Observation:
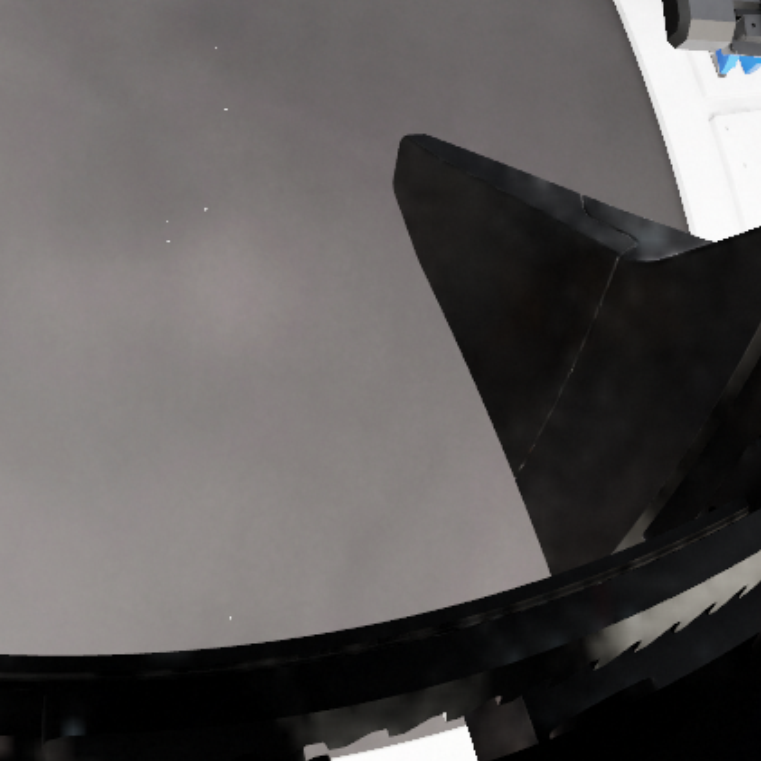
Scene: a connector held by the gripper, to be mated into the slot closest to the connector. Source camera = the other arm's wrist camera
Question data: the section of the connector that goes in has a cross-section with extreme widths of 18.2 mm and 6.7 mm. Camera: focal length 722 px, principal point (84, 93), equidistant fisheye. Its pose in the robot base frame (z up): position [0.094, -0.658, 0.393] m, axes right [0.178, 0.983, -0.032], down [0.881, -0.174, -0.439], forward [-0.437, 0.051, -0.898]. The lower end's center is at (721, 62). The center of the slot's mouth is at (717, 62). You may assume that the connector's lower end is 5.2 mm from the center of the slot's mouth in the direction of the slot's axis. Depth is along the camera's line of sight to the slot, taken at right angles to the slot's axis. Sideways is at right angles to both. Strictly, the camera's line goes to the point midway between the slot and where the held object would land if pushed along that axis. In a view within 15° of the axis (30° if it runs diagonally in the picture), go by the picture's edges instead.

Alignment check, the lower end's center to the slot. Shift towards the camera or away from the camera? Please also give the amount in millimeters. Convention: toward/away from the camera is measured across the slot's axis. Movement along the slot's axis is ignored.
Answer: Can't tell exactly from this view: probably between 3.0 mm towards and 8.0 mm away. A closer look or another angle would help.
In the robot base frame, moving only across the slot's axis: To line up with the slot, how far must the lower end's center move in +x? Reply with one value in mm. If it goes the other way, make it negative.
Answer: -2.2
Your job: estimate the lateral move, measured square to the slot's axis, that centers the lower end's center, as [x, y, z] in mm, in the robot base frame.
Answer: [-2.2, 1.5, 0.0]
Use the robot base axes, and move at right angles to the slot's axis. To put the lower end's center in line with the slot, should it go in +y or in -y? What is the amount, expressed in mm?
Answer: Can't tell exactly from this view: somewhere between 6.0 mm -y and 5.0 mm +y. A closer look or another angle would help.
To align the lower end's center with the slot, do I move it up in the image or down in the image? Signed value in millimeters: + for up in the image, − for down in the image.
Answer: 1.9
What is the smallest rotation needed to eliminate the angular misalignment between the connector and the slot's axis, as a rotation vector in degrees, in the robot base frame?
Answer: [-14, 7, 0]
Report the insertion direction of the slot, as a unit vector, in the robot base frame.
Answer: [0.00, 0.00, -1.00]
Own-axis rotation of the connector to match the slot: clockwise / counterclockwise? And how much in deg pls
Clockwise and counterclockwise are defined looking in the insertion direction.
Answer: Can't tell exactly from this view: probably between 5° counterclockwise and 38° counterclockwise. I'd look again from closer, or from another side.
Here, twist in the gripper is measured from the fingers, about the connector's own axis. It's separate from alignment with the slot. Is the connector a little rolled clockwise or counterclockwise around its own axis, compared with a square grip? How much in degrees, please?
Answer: Unclear from this view: probably between 10° clockwise and 23° counterclockwise. I'd look again from closer, or from another side.
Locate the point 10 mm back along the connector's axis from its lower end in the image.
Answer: (726, 55)
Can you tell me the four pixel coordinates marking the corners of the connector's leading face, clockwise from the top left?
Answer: (715, 51), (722, 52), (727, 73), (720, 73)
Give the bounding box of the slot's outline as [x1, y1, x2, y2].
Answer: [709, 51, 724, 74]
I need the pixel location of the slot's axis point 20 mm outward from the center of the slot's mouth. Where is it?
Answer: (733, 49)
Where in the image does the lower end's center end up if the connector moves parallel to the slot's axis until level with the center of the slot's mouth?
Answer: (717, 65)
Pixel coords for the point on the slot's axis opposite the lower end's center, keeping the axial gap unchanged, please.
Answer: (721, 59)
